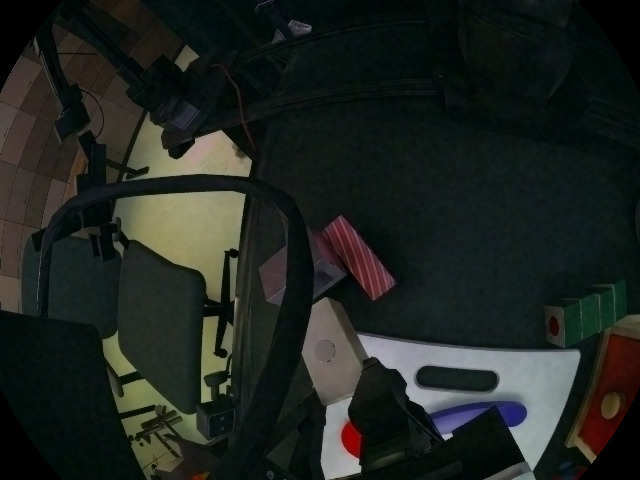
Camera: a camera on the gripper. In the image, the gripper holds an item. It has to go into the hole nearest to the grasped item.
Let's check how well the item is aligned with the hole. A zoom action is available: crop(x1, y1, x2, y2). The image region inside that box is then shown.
crop(190, 240, 390, 440)
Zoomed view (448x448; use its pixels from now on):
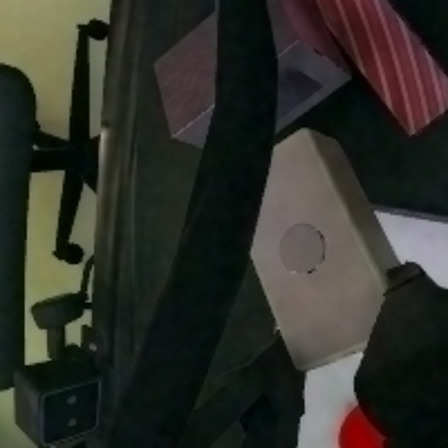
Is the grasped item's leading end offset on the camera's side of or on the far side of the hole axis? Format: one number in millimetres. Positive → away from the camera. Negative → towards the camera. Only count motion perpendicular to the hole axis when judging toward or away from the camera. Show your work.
Leading end at [280, 157], hole at [267, 105]
Gap along the axis ≈ 20.3 mm
Pushed straight in, it lands at [262, 111]
Its miss has a component of 3.8 px away from the camera
Scale that way ≈ 1.49 px/mm
Offset = 3.8 / 1.49 = 2.6 mm
So: 2.6
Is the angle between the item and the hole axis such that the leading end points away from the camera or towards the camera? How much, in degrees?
towards, 4°
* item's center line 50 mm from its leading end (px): [336, 290]
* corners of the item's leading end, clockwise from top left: [222, 176], [305, 123], [336, 137], [259, 185]
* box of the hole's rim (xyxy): [208, 63, 324, 141]
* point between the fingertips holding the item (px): [346, 298]
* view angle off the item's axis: 67°
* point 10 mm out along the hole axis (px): [276, 127]
